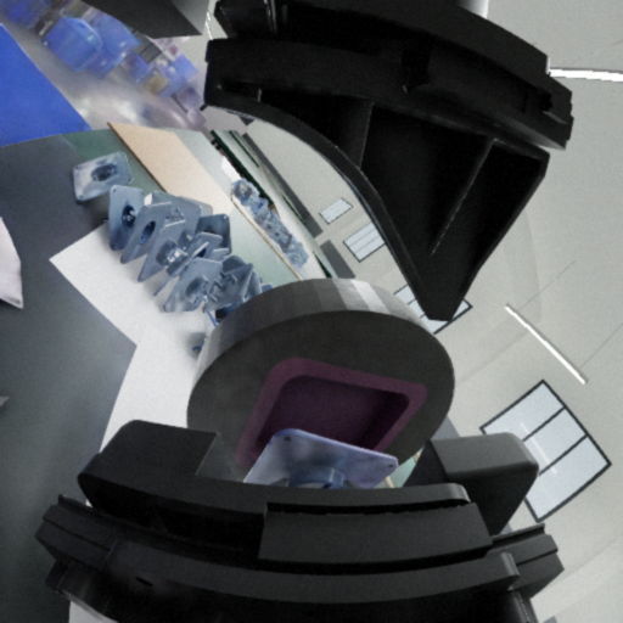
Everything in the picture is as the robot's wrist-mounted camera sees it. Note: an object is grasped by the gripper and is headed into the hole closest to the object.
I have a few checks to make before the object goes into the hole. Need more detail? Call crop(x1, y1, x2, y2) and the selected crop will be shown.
crop(180, 260, 510, 590)
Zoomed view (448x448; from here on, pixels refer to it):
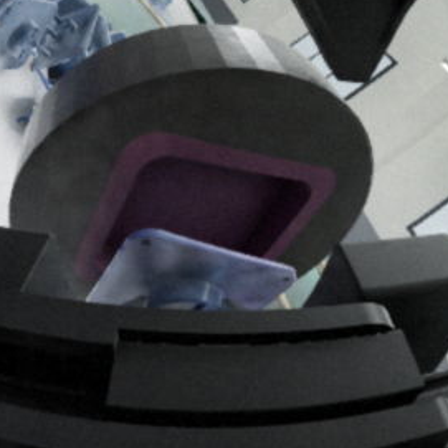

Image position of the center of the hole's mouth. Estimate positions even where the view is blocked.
(202, 234)

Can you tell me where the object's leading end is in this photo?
(185, 292)

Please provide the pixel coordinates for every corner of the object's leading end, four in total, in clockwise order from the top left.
(137, 220), (305, 267), (218, 338), (81, 305)

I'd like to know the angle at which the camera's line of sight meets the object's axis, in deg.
59

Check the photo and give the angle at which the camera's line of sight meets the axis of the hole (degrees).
53

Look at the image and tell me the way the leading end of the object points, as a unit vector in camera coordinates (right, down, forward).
[0.03, -0.48, 0.88]

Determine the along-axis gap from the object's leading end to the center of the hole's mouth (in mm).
13.8

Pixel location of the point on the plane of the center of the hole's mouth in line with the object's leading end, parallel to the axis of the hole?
(180, 264)

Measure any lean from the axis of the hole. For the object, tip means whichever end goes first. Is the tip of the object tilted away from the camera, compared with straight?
Yes

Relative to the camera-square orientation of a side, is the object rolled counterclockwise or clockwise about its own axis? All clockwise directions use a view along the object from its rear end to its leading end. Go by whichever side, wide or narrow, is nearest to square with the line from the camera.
clockwise

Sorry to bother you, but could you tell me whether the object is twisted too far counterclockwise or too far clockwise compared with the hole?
Clockwise

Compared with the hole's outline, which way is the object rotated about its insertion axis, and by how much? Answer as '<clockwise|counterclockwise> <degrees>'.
clockwise 2

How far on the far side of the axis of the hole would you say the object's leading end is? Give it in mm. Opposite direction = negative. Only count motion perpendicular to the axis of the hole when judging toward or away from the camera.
17.7

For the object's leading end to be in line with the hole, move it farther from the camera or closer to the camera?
closer

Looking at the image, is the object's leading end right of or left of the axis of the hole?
left

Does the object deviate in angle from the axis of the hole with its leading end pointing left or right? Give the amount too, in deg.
10° right

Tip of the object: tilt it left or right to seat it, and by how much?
Left by 10°
